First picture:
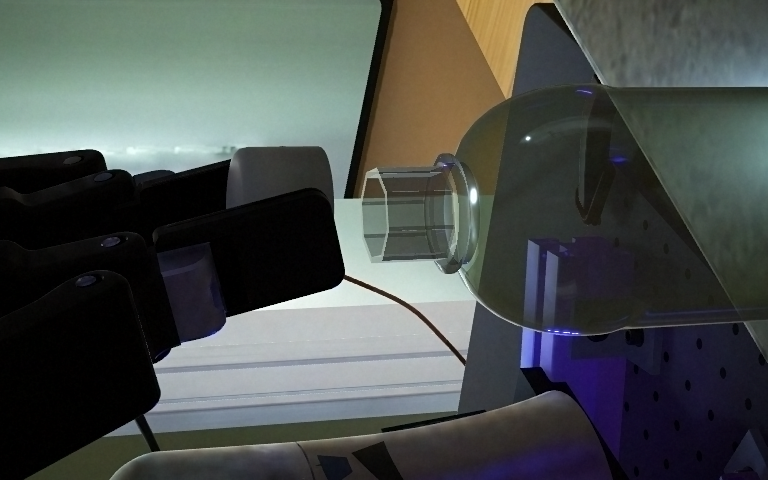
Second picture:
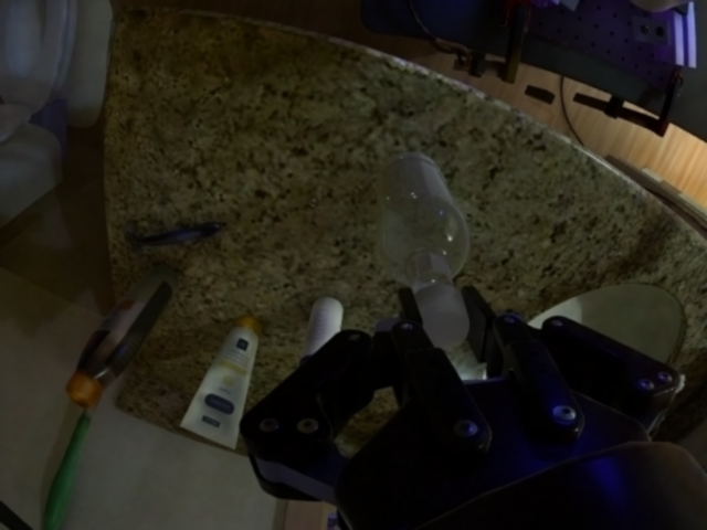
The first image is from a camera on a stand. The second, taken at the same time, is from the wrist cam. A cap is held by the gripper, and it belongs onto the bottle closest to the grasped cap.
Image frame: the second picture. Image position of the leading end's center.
(436, 305)
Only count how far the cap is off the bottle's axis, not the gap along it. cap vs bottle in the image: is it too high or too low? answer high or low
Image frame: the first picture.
high
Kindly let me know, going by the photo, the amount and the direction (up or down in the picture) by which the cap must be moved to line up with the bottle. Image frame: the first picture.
Down, 2.0 mm
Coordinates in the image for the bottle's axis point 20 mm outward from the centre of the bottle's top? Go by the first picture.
(288, 218)
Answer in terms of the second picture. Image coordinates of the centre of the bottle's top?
(432, 286)
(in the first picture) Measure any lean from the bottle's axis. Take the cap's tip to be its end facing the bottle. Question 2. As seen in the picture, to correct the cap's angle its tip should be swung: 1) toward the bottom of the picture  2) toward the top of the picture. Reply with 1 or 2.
2
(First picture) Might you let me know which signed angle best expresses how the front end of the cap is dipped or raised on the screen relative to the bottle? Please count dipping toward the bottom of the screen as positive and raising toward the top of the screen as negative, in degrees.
+2°
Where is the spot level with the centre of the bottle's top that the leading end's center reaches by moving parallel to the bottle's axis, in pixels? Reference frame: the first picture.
(374, 207)
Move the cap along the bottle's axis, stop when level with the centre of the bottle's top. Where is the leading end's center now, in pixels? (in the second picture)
(432, 289)
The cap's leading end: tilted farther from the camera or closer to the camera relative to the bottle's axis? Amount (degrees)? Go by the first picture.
closer, 1°
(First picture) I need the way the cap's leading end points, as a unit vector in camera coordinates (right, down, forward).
[0.96, -0.01, 0.28]
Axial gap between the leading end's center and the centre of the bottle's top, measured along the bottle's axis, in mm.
12.9 mm
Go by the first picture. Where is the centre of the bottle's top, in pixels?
(373, 215)
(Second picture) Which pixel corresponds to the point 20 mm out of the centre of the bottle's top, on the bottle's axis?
(437, 312)
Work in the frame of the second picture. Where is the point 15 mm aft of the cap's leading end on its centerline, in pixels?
(440, 327)
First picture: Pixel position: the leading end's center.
(319, 208)
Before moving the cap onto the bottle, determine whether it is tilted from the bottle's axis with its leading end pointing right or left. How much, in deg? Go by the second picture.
left, 1°
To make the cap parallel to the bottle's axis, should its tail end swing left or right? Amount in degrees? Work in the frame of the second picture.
left, 1°
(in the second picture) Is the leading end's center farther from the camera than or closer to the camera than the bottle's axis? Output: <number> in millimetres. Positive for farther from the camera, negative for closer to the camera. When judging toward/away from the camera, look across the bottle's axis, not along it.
2.0
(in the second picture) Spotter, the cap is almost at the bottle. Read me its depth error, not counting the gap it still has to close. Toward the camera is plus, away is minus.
-2.0 mm
